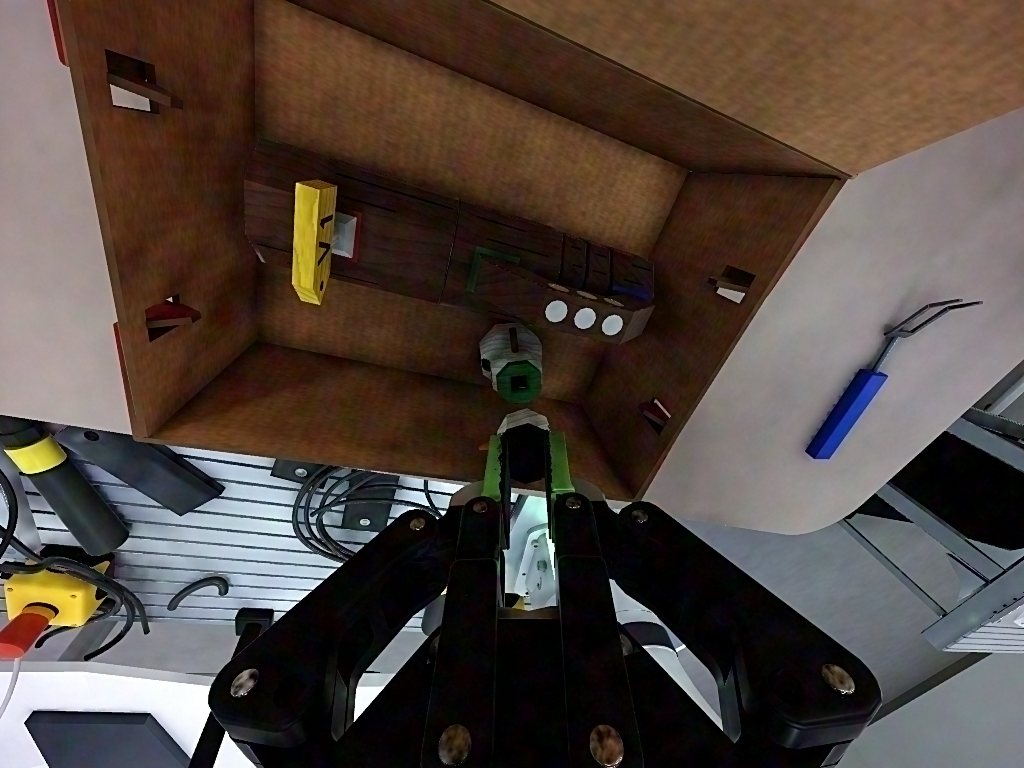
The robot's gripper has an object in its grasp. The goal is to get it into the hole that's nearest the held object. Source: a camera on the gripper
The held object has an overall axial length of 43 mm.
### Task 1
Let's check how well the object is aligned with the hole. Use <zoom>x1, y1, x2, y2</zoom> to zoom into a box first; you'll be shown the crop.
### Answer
<zoom>470, 350, 580, 460</zoom>
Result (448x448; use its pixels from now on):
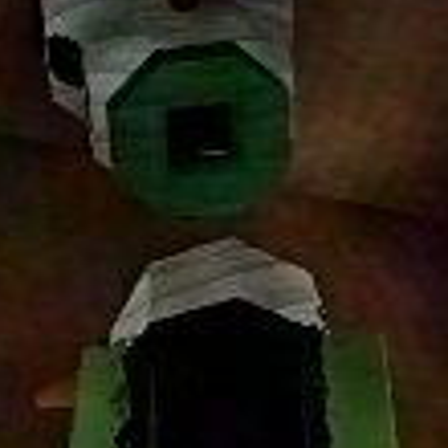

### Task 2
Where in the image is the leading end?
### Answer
(217, 260)

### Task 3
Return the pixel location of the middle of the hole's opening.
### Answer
(202, 139)

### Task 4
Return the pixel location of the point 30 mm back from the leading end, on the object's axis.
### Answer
(227, 401)

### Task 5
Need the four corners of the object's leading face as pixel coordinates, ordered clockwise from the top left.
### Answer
(184, 246), (235, 231), (250, 274), (201, 288)

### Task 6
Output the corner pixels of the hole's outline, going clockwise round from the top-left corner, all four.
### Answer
(163, 111), (238, 102), (240, 167), (166, 175)

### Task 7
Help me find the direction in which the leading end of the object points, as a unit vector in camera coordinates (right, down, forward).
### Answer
[-0.01, -0.44, 0.90]

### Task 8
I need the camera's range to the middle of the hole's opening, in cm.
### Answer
20.9 cm

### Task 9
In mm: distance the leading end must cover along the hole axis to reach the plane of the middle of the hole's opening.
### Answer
20.9 mm

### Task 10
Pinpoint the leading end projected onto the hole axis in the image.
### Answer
(228, 223)

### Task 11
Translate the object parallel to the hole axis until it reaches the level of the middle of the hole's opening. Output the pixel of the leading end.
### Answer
(192, 174)

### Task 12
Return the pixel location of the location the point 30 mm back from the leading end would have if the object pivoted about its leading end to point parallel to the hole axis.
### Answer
(263, 415)

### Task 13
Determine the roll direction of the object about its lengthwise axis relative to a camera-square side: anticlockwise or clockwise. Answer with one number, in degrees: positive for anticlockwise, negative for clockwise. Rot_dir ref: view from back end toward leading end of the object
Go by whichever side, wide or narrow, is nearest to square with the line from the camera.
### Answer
14.7

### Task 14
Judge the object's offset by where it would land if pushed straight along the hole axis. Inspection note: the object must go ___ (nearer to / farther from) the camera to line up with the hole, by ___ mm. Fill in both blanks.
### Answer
Nearer to, 4.9 mm

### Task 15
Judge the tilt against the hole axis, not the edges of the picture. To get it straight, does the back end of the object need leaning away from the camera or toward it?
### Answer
Away from the camera

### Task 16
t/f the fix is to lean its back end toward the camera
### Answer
false

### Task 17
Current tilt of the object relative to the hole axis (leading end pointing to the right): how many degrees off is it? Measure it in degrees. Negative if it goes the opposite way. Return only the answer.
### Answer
6.3

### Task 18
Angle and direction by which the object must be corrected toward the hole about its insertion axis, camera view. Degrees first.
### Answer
15.7° clockwise

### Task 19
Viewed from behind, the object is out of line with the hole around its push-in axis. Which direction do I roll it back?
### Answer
Clockwise

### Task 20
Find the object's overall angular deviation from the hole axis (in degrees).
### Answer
8.8°
